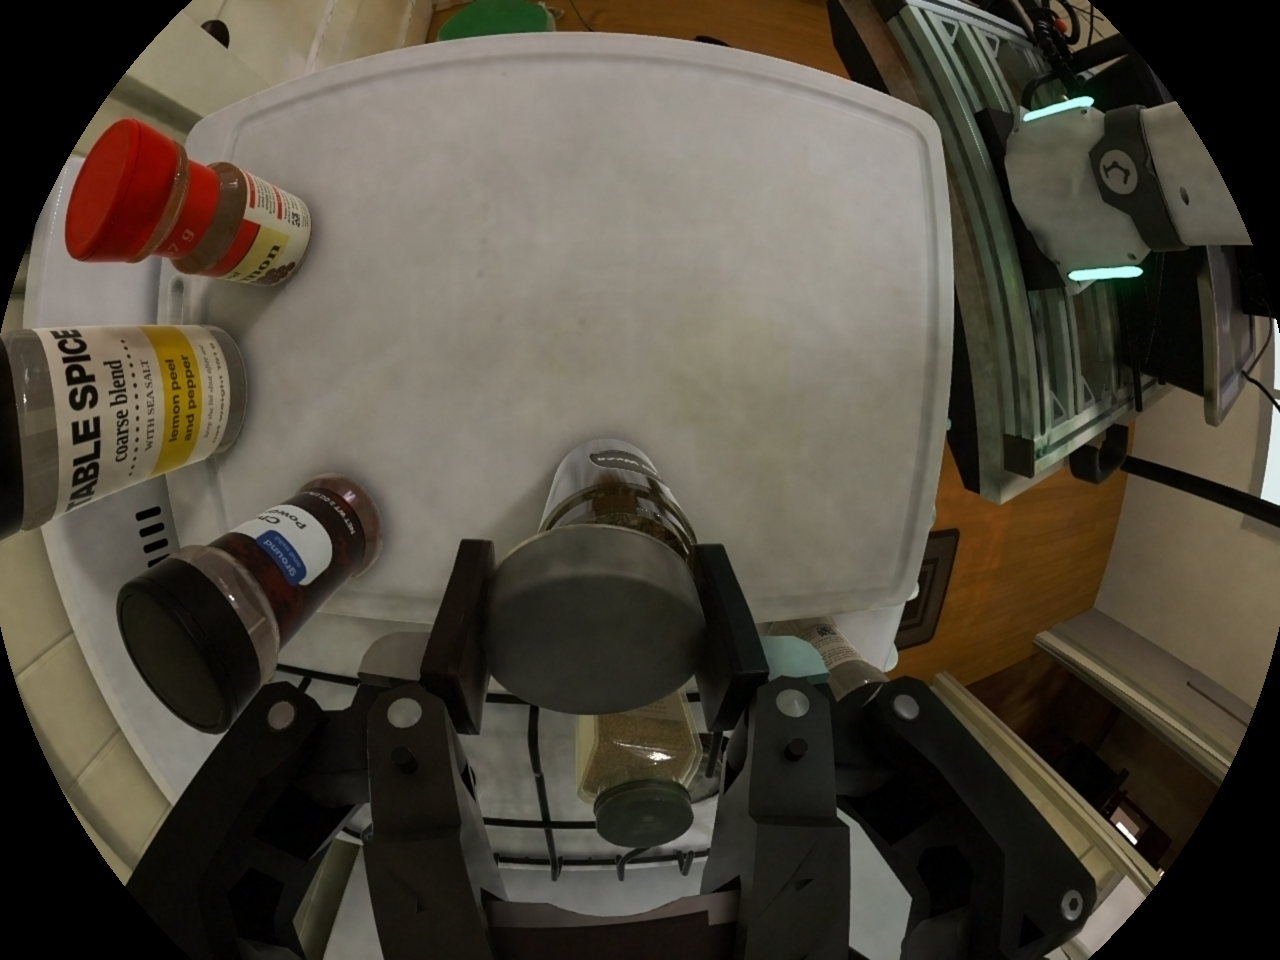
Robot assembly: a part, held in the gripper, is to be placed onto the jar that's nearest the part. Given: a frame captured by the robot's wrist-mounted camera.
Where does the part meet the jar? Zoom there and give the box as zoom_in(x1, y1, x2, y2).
zoom_in(410, 410, 810, 810)
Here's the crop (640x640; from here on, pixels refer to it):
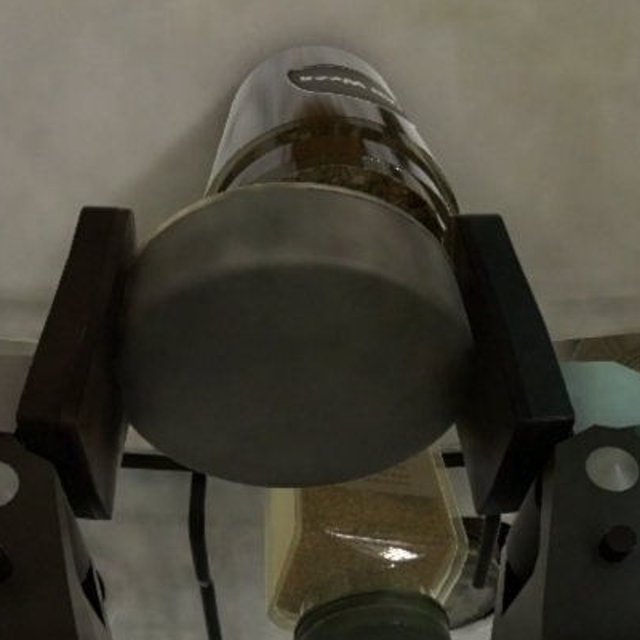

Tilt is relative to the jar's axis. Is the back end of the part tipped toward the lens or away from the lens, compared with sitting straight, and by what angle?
Away from the lens, 16°

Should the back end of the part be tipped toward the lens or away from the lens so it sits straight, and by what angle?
Toward the lens, 16°
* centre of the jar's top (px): (335, 282)
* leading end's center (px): (291, 318)
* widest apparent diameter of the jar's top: 266 px
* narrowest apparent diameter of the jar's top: 233 px
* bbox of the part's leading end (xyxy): [122, 179, 459, 418]
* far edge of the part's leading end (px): (305, 418)
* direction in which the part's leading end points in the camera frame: [-0.10, -0.49, 0.86]
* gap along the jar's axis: 10.1 mm
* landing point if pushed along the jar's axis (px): (290, 284)
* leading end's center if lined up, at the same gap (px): (341, 316)
